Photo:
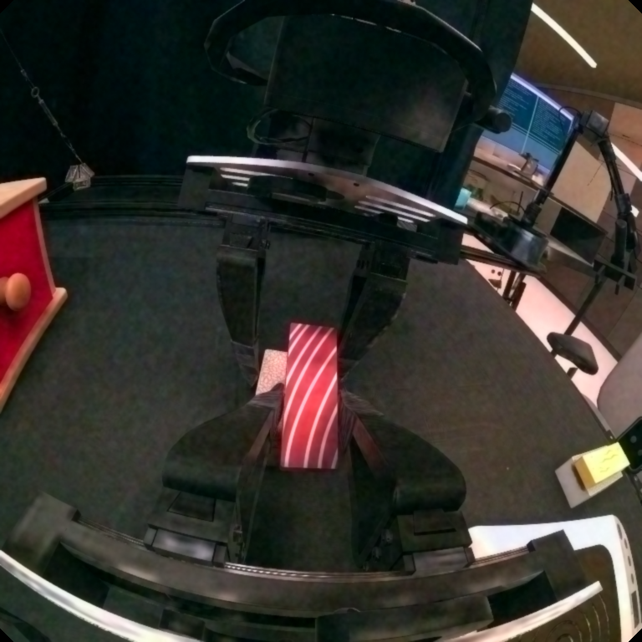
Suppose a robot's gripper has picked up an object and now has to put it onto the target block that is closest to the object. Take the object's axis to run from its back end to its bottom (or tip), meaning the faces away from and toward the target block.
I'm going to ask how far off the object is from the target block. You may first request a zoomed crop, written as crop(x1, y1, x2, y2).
crop(210, 310, 430, 530)
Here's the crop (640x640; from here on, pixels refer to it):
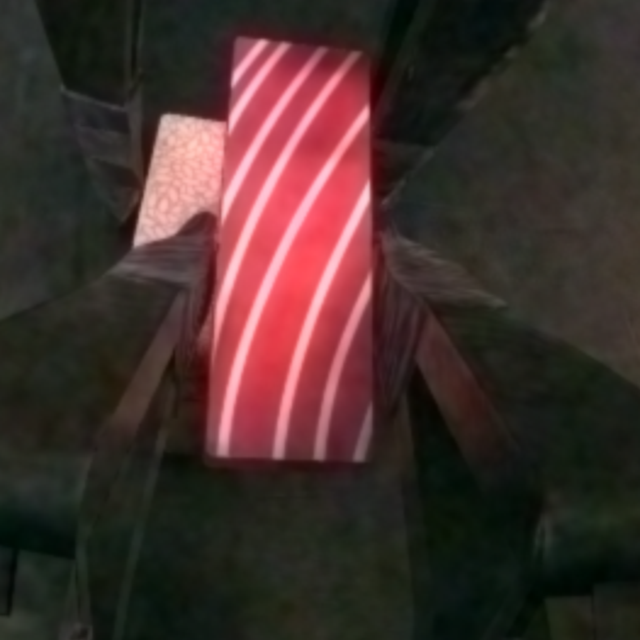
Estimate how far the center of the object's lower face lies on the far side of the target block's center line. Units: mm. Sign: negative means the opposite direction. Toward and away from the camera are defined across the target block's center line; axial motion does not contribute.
-10.2
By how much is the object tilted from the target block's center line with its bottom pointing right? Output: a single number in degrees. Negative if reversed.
0
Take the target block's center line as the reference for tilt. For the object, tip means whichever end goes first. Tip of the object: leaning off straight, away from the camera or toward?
Away
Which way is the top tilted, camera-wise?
Toward the camera.
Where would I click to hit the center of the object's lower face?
(289, 253)
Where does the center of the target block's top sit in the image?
(231, 239)
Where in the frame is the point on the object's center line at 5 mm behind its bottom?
(293, 240)
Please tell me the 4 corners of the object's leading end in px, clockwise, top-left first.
(230, 67), (358, 80), (364, 475), (202, 467)
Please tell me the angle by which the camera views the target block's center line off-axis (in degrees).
39°
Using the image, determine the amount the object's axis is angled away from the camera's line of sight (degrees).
25°
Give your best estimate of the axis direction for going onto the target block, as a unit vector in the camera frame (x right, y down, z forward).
[-0.21, 0.78, 0.59]
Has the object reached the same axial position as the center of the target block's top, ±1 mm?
no
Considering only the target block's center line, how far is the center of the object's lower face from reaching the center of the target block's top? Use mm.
13.2 mm
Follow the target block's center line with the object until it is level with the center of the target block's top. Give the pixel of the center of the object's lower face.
(276, 296)
